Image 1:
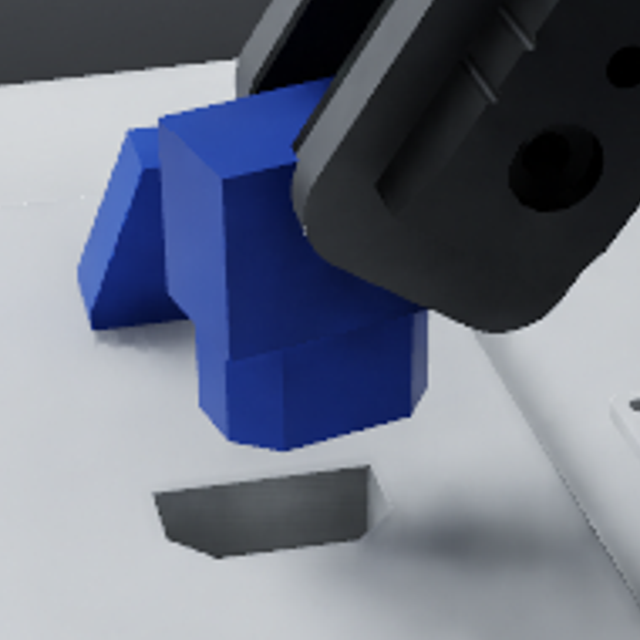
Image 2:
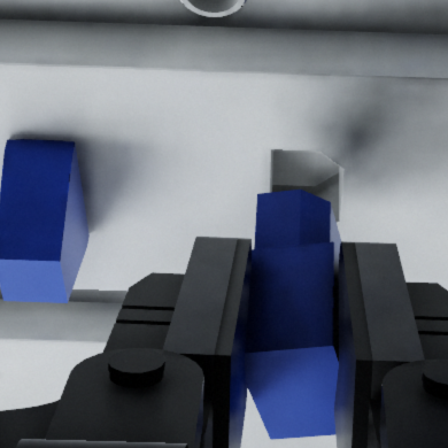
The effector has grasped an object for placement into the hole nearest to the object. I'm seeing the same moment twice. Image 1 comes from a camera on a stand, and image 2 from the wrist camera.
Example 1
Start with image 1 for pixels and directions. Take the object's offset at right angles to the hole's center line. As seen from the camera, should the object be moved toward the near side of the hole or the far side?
near

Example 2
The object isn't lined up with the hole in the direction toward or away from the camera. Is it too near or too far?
Too far

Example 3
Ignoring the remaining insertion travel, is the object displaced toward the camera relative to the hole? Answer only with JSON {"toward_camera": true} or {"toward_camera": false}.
{"toward_camera": false}

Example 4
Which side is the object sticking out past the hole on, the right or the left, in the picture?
right

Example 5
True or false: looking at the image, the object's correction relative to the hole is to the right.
False

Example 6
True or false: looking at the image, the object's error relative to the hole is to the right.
True
